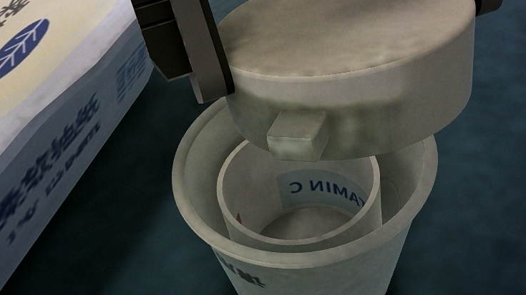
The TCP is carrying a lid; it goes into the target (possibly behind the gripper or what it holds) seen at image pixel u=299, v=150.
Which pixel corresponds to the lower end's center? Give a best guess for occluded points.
[346, 91]

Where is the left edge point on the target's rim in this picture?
[180, 164]

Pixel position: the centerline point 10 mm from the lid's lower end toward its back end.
[341, 52]

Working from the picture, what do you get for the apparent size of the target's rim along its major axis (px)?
246

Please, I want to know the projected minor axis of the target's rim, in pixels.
174

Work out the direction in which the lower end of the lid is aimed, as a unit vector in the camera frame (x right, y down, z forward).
[0.20, 0.82, 0.53]

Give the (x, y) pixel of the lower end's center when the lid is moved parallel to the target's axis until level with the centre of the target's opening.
[353, 176]

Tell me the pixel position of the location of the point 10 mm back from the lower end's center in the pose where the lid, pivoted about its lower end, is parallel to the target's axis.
[343, 56]

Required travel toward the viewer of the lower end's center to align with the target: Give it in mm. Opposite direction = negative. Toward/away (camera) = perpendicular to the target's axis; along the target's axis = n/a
-12

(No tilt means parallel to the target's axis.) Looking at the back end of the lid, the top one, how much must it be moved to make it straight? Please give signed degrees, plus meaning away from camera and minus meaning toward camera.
-11.5°

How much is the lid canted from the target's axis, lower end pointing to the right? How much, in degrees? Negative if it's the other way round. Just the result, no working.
1.9

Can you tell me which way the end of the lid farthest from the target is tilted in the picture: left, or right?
Left

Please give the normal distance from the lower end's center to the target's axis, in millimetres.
18

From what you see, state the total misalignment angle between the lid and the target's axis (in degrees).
11.7
